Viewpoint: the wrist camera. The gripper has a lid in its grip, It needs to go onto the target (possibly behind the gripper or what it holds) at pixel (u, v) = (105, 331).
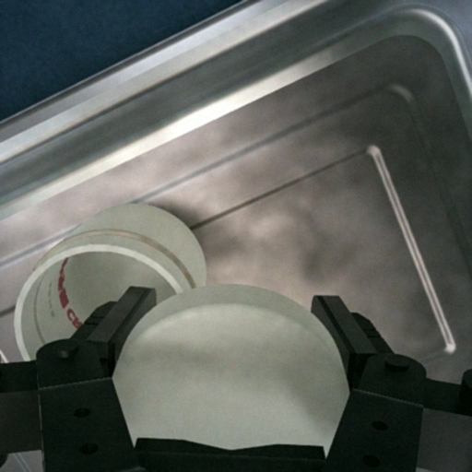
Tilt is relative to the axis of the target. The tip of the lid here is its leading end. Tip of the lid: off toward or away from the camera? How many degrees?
Toward, 6°

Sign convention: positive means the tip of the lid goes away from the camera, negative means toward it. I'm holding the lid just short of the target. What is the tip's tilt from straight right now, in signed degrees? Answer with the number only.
-6

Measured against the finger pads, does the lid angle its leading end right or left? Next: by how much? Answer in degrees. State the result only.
0°
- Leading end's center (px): x=230, y=383
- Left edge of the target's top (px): x=13, y=309
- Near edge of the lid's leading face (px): x=261, y=286
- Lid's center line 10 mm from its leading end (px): x=229, y=411
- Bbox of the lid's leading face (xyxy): [118, 283, 343, 468]
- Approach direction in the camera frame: [0.00, -0.27, 0.96]
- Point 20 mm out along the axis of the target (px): x=83, y=372
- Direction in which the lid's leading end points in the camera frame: [0.02, -0.38, 0.93]

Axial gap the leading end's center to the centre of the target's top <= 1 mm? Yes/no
No
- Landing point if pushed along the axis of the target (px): x=230, y=363
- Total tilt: 6°
